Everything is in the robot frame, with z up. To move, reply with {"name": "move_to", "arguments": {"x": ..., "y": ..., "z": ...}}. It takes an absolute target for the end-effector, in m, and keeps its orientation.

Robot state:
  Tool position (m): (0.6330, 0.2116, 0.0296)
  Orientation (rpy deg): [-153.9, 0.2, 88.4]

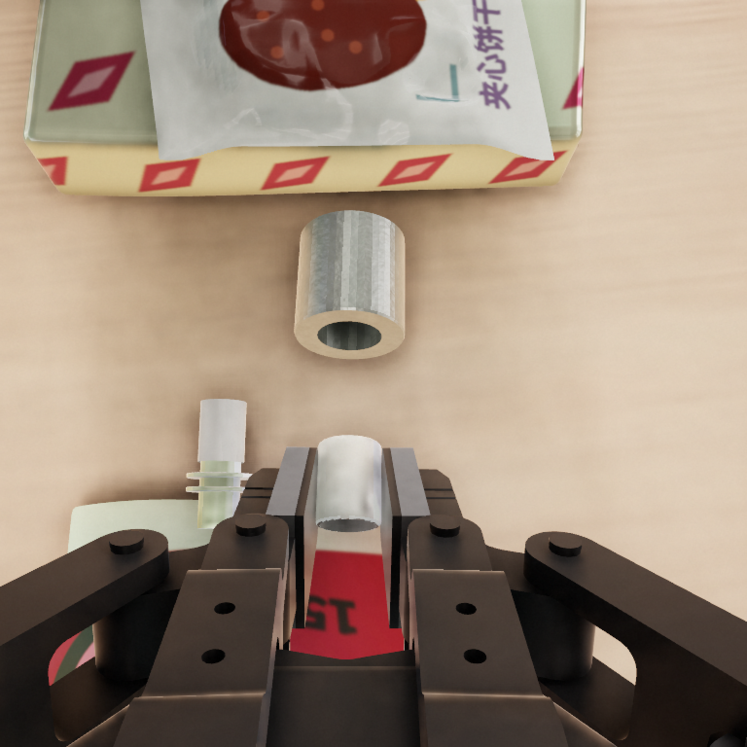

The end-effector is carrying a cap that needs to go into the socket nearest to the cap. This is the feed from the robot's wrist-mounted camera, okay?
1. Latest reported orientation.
[-153.9, 0.2, 88.4]

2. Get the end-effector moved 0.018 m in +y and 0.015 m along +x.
{"name": "move_to", "arguments": {"x": 0.6480, "y": 0.2296, "z": 0.0296}}
